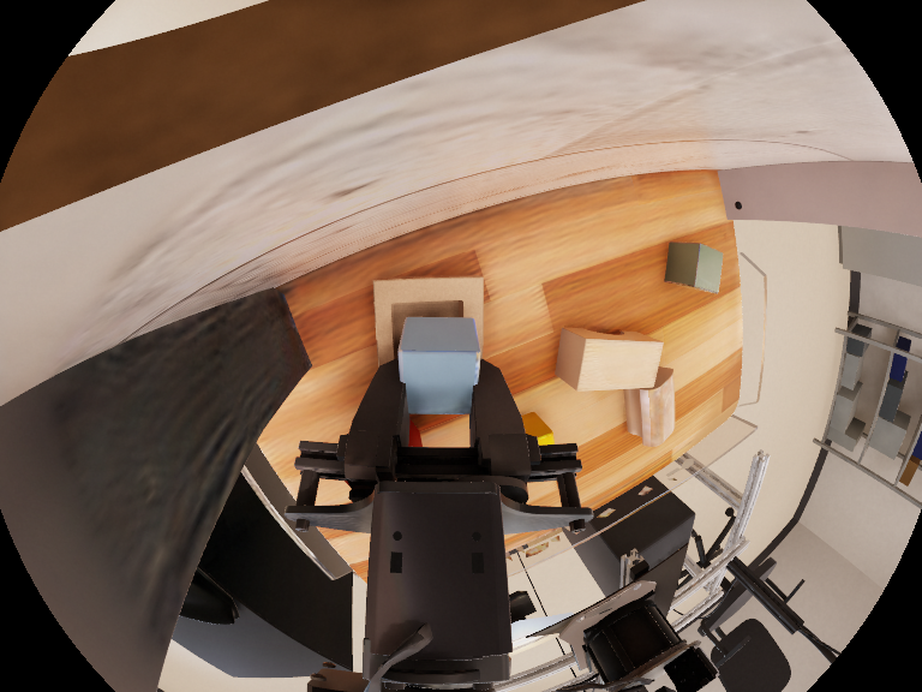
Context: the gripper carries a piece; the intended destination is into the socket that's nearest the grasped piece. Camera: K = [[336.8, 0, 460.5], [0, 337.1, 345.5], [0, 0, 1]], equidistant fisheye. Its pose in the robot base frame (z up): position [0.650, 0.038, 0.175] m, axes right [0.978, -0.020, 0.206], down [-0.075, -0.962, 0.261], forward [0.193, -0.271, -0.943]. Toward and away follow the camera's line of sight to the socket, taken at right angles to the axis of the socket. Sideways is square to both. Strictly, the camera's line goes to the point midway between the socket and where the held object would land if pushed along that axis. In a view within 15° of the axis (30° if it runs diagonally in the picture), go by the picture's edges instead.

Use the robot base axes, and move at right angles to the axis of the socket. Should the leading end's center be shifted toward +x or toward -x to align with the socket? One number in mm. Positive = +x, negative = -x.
-3
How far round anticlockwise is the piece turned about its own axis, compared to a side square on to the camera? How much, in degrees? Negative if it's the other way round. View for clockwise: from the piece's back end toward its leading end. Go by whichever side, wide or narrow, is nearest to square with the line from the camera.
0
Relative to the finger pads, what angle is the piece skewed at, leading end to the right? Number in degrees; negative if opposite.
0
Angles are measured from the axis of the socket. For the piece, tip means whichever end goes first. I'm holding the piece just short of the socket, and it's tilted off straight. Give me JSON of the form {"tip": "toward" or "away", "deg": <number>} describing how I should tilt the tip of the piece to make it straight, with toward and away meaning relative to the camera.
{"tip": "away", "deg": 9}
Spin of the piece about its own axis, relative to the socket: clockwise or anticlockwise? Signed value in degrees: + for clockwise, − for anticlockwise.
1
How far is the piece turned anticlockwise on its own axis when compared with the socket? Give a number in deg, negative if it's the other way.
-1
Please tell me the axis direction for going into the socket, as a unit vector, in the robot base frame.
[0.00, 0.00, -1.00]
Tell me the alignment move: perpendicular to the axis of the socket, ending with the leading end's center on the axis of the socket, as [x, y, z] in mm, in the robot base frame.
[-3.2, 0.9, 0.0]
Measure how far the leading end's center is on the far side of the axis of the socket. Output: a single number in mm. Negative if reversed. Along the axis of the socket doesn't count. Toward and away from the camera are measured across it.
2
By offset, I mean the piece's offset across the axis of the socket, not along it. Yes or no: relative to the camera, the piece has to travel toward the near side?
Yes
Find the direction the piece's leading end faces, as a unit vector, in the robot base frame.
[0.16, 0.24, -0.96]
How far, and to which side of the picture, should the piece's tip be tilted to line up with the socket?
14° to the left
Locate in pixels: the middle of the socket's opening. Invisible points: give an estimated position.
(428,337)
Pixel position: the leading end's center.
(439,346)
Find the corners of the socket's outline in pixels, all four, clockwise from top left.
(390,303), (463,300), (463,368), (395,373)
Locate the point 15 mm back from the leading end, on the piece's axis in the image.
(439,364)
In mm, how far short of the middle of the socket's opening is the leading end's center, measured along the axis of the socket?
15 mm
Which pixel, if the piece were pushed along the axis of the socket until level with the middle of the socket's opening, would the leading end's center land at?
(435,338)
